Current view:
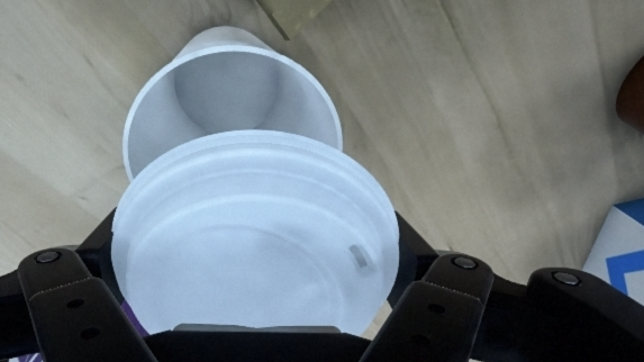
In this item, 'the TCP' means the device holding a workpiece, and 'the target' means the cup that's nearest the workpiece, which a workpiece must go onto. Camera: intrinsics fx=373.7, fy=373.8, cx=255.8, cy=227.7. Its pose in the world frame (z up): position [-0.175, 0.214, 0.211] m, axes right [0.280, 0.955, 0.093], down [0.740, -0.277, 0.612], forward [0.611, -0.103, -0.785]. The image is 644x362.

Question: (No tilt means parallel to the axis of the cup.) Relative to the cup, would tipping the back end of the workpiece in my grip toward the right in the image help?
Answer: Yes

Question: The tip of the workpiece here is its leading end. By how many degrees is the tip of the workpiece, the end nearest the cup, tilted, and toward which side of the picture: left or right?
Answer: 6° to the right

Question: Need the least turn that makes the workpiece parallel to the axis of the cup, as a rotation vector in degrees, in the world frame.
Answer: [-5, 2, 0]

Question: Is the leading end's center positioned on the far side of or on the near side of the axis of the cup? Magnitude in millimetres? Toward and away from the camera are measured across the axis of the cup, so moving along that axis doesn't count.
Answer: Far side, 13.7 mm

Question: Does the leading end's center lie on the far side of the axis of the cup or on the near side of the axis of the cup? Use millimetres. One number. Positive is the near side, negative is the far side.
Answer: -13.7

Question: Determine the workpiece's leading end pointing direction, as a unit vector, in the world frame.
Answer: [0.04, 0.09, -0.99]

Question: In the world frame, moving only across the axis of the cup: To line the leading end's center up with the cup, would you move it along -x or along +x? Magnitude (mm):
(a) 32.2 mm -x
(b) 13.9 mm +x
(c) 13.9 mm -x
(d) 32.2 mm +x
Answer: c

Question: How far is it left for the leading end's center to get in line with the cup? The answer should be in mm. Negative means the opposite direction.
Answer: +2.4

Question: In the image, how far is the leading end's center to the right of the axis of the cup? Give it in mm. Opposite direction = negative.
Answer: +2.4

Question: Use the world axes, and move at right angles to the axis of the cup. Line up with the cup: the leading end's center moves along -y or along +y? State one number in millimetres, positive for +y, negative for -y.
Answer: +0.5

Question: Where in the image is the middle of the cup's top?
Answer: (235, 162)

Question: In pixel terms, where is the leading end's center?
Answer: (255, 263)

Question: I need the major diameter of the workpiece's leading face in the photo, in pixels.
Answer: 288 px

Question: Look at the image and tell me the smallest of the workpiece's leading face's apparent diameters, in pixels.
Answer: 217 px

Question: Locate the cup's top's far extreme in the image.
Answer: (245, 244)

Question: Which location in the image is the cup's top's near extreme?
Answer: (220, 44)

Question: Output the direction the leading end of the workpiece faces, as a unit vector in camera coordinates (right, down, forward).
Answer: [0.01, -0.61, 0.79]

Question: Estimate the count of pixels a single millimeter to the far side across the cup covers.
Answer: 2.5

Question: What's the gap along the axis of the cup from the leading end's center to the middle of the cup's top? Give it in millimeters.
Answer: 37.6 mm

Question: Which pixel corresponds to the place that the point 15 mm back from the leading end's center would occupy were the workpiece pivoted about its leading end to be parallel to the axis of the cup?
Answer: (260, 302)
